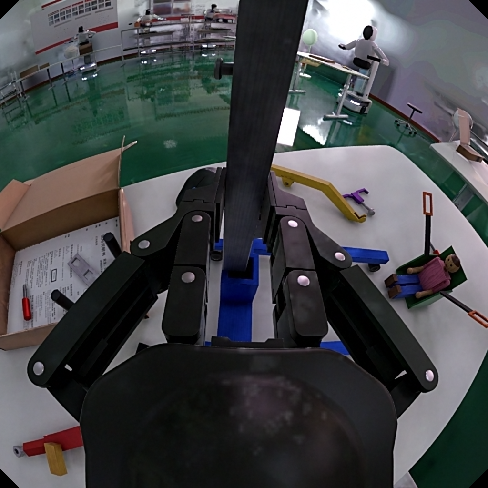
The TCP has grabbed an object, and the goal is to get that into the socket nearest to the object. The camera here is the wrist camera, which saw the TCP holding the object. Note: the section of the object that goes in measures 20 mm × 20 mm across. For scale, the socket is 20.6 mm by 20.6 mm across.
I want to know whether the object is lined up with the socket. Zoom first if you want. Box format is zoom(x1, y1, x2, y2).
zoom(160, 200, 280, 320)
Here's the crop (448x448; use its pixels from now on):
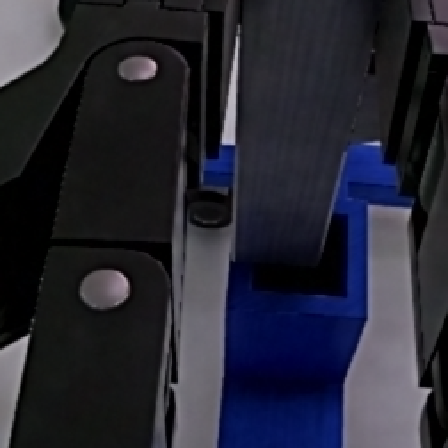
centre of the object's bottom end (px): (277, 227)
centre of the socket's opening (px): (299, 251)
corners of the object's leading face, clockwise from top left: (237, 187), (320, 192), (318, 269), (231, 263)
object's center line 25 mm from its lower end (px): (284, 172)
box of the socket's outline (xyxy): [250, 209, 346, 296]
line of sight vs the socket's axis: 30 deg
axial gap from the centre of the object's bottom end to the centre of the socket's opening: 0.2 cm
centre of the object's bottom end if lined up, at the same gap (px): (300, 248)
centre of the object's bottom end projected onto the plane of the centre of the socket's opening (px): (276, 231)
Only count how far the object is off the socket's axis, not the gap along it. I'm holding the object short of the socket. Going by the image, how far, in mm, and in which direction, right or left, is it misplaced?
6 mm, left
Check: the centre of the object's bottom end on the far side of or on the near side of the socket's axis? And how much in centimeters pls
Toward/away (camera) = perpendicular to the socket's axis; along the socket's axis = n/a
0.5 cm to the far side
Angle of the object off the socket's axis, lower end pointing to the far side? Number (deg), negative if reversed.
4
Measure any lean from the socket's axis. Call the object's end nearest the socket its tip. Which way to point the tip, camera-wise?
Toward the camera.
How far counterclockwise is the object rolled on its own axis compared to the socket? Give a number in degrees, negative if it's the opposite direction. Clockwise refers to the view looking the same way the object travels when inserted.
1
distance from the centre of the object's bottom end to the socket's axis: 0.8 cm
